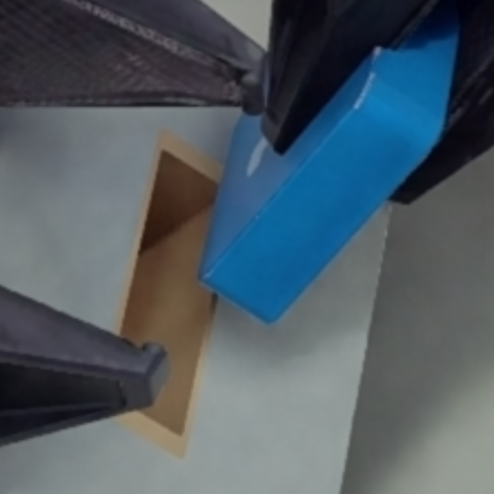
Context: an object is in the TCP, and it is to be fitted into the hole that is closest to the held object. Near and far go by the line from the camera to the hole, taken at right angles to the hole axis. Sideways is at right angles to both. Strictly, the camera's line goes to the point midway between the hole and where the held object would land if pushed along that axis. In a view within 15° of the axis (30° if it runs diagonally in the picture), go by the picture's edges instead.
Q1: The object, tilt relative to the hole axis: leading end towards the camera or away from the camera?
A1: towards

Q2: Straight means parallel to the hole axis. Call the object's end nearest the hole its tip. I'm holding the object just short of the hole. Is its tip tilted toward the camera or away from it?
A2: Toward the camera.

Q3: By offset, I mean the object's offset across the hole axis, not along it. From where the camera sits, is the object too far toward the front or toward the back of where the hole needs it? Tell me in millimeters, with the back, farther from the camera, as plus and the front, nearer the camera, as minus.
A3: +11.5 mm

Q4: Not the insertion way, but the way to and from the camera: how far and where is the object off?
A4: 11.5 mm too far from the camera

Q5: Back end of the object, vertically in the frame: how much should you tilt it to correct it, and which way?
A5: 13°, down

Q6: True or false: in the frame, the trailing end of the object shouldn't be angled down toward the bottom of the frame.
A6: False

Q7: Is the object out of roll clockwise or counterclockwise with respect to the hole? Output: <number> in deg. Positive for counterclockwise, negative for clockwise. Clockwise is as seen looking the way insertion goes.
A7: -9
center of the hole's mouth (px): (171, 290)
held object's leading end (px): (249, 224)
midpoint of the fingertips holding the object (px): (331, 175)
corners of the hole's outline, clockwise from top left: (161, 147), (233, 193), (182, 437), (106, 392)
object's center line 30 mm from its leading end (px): (410, 41)
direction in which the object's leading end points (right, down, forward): [-0.57, 0.61, 0.55]
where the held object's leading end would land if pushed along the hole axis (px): (226, 239)
